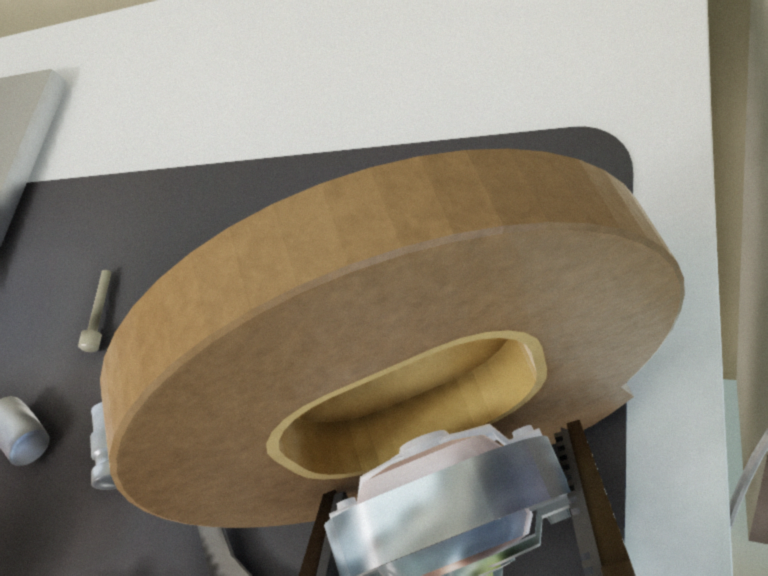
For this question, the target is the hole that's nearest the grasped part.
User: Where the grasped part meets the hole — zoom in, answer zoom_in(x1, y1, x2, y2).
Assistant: zoom_in(280, 126, 730, 576)
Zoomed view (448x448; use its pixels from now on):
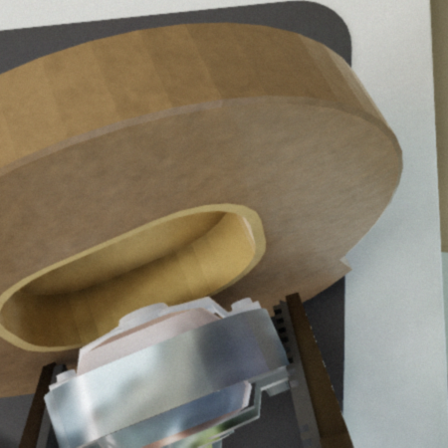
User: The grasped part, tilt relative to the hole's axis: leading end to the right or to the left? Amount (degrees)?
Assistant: left, 1°
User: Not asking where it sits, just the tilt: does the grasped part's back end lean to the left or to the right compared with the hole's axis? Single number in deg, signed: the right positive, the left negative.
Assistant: +1
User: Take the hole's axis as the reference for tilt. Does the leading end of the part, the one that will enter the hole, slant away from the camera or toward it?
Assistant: toward
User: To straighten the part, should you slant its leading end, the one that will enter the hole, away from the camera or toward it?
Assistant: away
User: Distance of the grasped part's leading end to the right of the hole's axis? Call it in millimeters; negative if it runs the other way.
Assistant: 0.0
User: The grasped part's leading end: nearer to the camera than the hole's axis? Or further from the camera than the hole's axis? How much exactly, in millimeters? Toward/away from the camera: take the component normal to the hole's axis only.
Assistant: further, 15.6 mm
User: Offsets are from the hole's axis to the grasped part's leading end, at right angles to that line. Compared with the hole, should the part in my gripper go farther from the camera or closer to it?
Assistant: It should go closer to the camera.
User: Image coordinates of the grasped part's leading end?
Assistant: (142, 312)
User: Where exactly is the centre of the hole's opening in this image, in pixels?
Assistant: (132, 286)
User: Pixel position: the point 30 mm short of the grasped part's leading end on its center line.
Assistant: (184, 424)
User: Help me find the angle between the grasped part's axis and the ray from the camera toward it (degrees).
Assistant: 81°
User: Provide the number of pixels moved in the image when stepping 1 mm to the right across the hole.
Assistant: 4.0
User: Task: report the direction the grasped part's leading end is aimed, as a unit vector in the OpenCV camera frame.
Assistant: [-0.34, -0.87, 0.36]
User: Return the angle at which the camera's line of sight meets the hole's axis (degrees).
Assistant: 69°
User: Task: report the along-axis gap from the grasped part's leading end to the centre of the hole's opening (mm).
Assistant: 1.6 mm
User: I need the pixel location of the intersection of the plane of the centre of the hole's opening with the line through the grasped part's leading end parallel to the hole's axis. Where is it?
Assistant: (140, 306)
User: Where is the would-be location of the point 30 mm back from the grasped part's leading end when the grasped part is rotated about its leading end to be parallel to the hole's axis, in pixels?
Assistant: (182, 423)
